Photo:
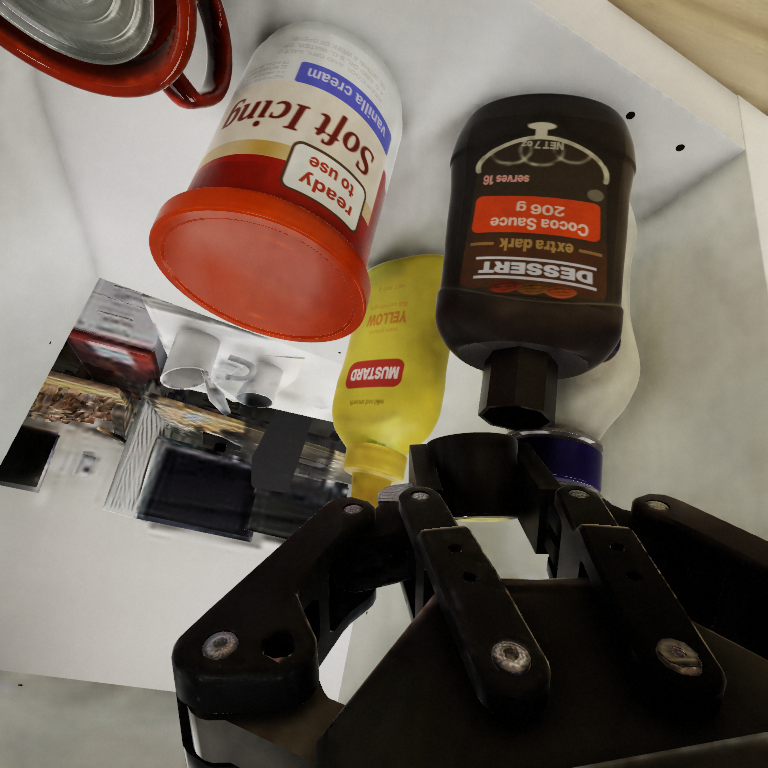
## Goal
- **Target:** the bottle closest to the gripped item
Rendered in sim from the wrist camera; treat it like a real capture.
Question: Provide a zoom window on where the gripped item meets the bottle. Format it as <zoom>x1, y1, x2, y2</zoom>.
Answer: <zoom>330, 320, 570, 560</zoom>
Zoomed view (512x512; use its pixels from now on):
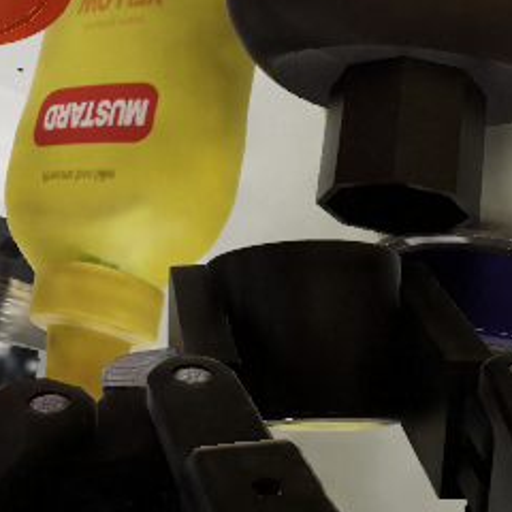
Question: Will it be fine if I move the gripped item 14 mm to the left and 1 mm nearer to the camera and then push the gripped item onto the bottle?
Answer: No. That move goes the wrong way. Tilt the gripped item's back end 11° to the left and 4° nearer to the camera, pivoting on its leading end. Shift the gripped item 14 mm to the right and 1 mm nearer to the camera. Then push it straight on.
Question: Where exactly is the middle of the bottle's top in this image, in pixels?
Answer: (395, 210)
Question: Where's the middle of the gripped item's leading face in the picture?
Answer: (300, 262)
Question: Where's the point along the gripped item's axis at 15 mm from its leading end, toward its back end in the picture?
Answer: (307, 353)
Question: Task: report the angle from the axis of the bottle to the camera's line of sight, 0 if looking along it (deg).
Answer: 69
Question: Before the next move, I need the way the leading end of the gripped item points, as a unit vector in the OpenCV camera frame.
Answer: [-0.01, -0.94, 0.35]
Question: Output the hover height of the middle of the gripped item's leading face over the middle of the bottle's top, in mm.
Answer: 11
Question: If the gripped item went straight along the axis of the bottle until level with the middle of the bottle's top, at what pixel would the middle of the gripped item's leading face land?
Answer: (308, 201)
